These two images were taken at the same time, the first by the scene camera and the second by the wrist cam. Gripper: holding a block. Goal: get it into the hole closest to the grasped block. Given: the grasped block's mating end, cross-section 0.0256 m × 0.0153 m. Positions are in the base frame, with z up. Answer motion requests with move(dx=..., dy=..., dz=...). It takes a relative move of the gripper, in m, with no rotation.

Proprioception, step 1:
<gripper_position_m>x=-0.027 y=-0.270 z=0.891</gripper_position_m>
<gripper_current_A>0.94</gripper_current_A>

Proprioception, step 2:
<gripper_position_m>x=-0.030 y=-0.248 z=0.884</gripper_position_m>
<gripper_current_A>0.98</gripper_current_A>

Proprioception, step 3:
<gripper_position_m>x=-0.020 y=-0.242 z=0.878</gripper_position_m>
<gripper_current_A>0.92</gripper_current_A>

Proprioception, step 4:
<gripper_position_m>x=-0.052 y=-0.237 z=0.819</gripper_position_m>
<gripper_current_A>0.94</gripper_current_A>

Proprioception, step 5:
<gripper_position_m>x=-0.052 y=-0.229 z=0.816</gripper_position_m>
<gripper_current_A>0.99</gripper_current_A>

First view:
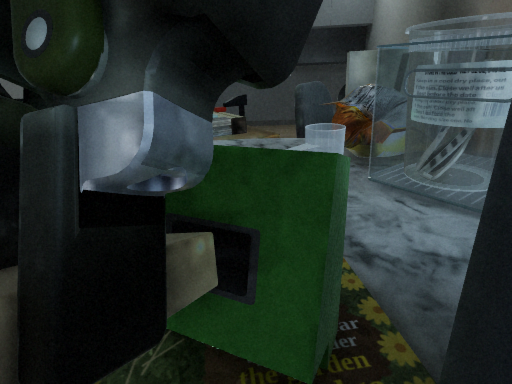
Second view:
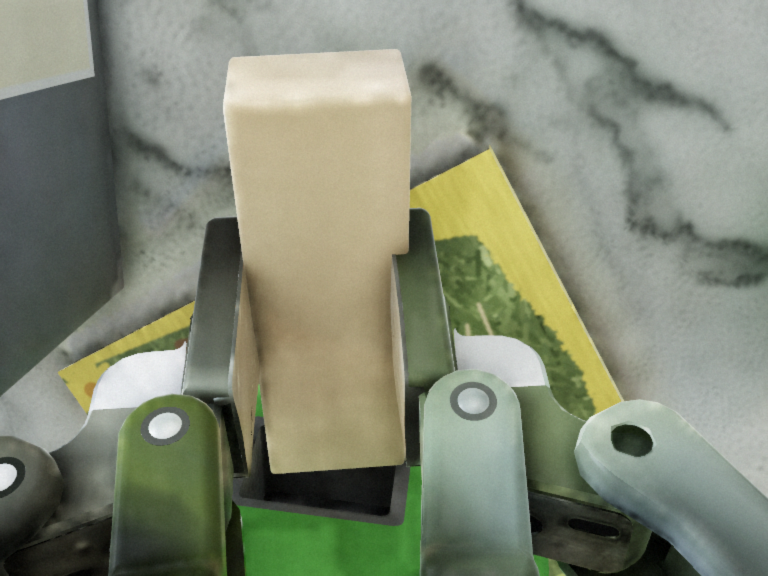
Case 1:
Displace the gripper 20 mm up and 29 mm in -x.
move(dx=-0.029, dy=0.000, dz=0.020)
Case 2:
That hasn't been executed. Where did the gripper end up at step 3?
x=-0.020 y=-0.242 z=0.878
